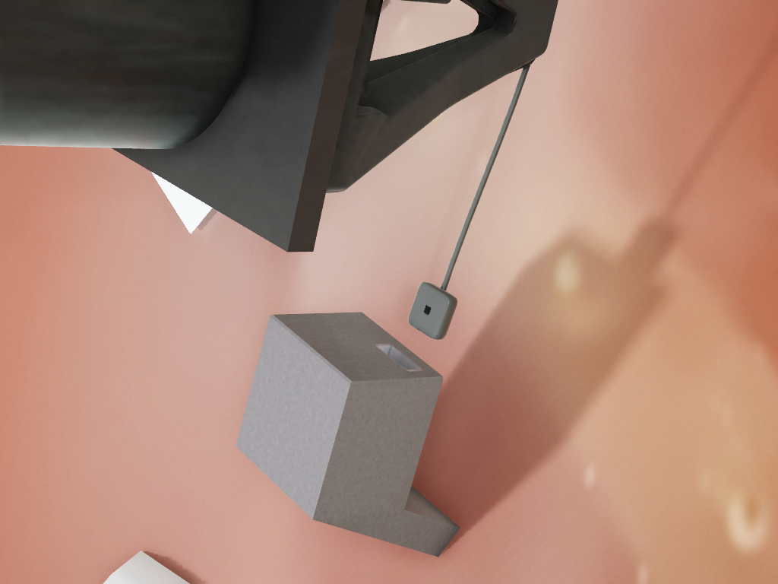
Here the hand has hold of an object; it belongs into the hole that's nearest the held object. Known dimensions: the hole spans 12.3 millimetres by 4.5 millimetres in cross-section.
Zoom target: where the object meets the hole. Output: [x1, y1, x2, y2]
[270, 150, 550, 430]
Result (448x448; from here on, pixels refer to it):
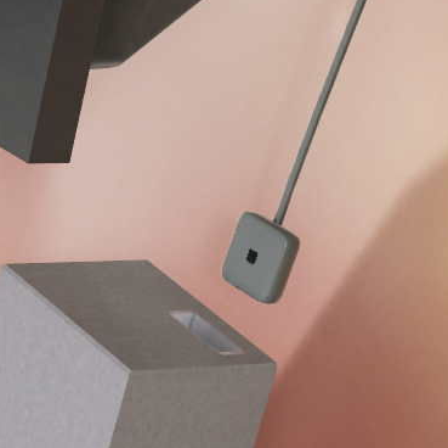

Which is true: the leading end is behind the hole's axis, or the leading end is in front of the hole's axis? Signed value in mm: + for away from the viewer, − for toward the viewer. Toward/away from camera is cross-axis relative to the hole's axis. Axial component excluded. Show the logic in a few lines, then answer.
Leading end at (247, 293), hole at (206, 332)
Gap along the axis ≈ 7.9 mm
Pushed straight in, it lands at (232, 342)
Its miss has a component of 1.8 px toward the viewer
Scale that way ≈ 2.6 px/mm
Offset = 1.8 / 2.6 = 0.7 mm
Answer: -0.7

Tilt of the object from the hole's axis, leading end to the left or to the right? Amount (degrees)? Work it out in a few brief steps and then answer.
Leading end at (247, 293)
30 mm back along its center line: (320, 101)
If it were straight, that would be at (302, 101)
The difference has a component of 16.5 px to the right
At about 7.08 px/mm, that's 16.5 / 7.08 = 2.3 mm
Its back end leans asin(2.3 / 30) = 4° that way, so its leading end points to the left
Answer: 4° left

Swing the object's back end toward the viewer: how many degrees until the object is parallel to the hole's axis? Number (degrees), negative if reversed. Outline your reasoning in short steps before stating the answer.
If it were straight, the object would be seen about 69° from end-on
It's seen about 76° from end-on
Its back end leans 76 - 69 = 7° away from the viewer, so its leading end points toward the viewer
Answer: +7
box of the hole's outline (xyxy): [170, 312, 242, 352]
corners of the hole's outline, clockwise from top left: (170, 313), (194, 312), (242, 351), (217, 352)
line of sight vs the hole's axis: 68°
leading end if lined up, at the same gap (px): (220, 283)
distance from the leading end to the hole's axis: 4.2 mm
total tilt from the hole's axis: 8°
